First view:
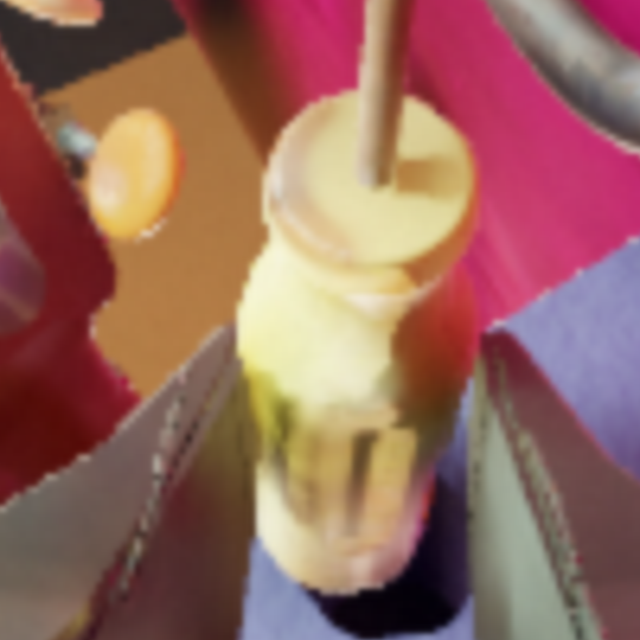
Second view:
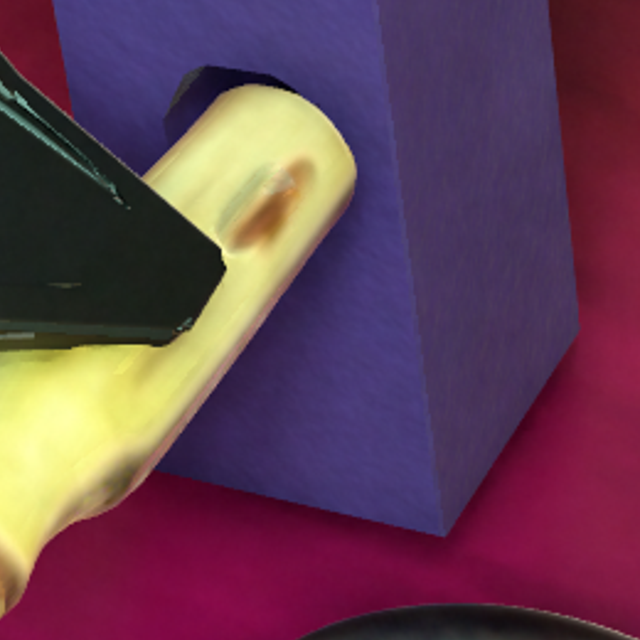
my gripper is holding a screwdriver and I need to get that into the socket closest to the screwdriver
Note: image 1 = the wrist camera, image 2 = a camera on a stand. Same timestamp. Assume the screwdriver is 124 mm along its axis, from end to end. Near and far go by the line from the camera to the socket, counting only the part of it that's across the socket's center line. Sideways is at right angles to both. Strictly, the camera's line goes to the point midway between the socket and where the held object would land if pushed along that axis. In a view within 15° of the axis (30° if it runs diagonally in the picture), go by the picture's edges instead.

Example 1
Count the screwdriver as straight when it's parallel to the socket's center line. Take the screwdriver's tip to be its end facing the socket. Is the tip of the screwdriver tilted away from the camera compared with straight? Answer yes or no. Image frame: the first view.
yes
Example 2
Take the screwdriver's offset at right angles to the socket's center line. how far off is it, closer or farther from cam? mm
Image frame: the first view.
farther, 3.4 mm
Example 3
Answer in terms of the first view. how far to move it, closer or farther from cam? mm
closer, 3.4 mm
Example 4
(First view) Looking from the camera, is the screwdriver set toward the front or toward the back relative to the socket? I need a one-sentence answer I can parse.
It is set toward the back.
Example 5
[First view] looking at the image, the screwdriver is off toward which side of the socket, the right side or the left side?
the left side
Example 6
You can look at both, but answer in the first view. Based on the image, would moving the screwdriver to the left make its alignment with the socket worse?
Yes
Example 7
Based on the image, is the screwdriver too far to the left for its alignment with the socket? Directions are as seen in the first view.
Yes
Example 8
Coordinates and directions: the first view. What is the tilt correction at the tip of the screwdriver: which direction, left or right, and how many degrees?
Right, 5°
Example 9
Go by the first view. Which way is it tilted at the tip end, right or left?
left
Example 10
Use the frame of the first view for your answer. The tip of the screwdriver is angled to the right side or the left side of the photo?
It is angled to the left side.
